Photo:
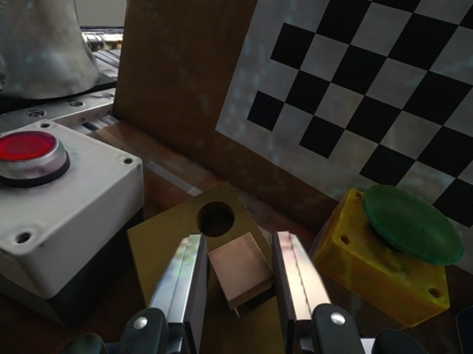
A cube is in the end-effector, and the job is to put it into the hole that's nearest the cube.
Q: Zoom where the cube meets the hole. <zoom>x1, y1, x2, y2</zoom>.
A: <zoom>190, 200, 320, 330</zoom>
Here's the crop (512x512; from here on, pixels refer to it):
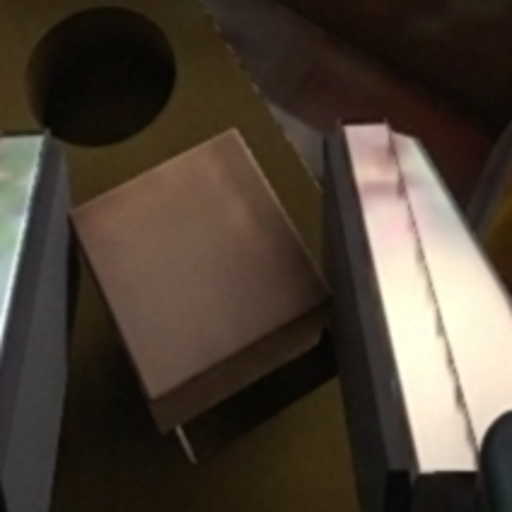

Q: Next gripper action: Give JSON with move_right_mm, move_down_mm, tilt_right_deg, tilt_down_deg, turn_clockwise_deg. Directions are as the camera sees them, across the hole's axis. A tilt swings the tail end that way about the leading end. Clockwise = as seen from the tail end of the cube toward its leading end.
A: {"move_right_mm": 3.0, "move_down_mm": 0.9, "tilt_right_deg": -4, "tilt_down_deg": 0, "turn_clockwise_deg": -1}

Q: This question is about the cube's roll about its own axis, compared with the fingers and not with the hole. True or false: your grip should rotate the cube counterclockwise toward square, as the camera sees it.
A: False
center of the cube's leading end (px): (200, 304)
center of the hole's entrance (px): (230, 322)
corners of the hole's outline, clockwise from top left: (110, 285), (263, 197), (360, 360), (193, 466)
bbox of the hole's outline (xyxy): [110, 197, 360, 466]

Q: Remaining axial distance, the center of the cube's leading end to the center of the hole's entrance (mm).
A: Can't tell exactly from nearly end-on: about 1 to 14 mm. A look from the side would help.
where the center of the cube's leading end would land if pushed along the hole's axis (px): (204, 314)
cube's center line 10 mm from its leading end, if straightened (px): (191, 280)
